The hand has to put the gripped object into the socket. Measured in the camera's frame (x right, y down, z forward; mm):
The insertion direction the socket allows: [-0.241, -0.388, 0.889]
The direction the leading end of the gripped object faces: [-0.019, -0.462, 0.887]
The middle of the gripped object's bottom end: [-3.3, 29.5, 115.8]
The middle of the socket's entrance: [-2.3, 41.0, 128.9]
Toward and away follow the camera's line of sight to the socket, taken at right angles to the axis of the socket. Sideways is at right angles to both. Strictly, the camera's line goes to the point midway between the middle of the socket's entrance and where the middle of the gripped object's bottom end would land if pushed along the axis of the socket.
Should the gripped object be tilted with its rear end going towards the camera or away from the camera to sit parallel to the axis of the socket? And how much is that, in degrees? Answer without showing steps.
Towards, 1°

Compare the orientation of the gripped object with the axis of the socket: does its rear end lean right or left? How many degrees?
Left, 13°

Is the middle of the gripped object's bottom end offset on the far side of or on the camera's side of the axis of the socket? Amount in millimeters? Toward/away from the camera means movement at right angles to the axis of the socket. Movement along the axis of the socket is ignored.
Camera's side, 16.0 mm
